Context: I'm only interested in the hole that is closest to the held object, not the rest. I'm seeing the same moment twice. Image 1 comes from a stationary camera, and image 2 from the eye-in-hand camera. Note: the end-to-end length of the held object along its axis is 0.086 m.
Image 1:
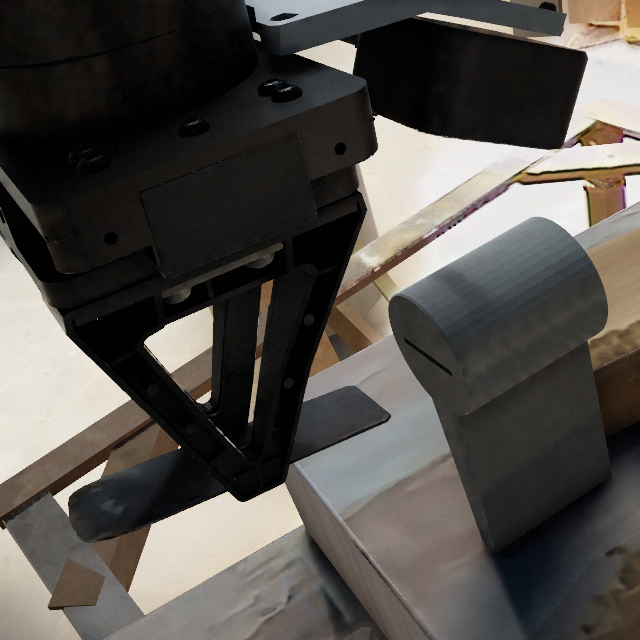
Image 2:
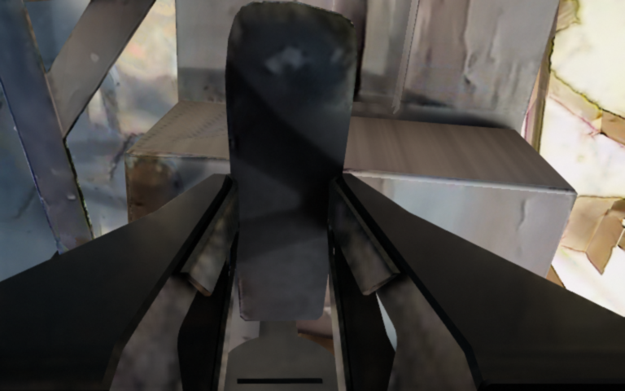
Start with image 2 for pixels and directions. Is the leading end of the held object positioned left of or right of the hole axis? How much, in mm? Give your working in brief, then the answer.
Leading end at (281, 319), hole at (279, 380)
Gap along the axis ≈ 19.3 mm
Pushed straight in, it lands at (279, 371)
Its miss has a component of 0.6 px left
Scale that way ≈ 3.49 px/mm
Offset = 0.6 / 3.49 = 0.2 mm
=> Left, 0.2 mm
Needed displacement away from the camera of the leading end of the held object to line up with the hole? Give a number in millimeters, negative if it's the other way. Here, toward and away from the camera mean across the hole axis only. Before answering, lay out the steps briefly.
Image 2: leading end at (281, 319), hole at (279, 380)
Image 1: leading end at (373, 400), hole at (427, 356)
Let g be the gap along the axis, d the offset away from image 2's camera, and s the offset to the right in image 2
s ≈ -0.2 mm
In image 2 it looks 15.8 mm out along the axis: 0.68 g + 0.73 d = 15.8
In image 1 it looks 18.9 mm out along the axis: 0.95 g + 0.2 d + 0.25 s = 18.9
Solving: g = 19.1 mm, d = 3.8 mm
=> -3.8
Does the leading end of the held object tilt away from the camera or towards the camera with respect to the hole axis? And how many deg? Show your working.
If it were straight, the held object would be seen about 49° from end-on
It's seen about 39° from end-on
Its tail end leans 49 - 39 = 10° towards the camera, so its leading end points away from the camera
=> Away, 10°
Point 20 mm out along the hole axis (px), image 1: (367, 391)
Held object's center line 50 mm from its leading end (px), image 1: (204, 468)
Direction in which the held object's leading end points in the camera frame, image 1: [0.88, -0.32, 0.34]
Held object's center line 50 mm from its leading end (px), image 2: (286, 170)
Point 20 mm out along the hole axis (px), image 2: (281, 326)
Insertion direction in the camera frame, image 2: [-0.05, 0.88, 0.46]
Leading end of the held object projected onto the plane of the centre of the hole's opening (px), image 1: (430, 366)
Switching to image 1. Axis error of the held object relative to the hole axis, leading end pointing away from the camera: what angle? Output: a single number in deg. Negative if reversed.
6
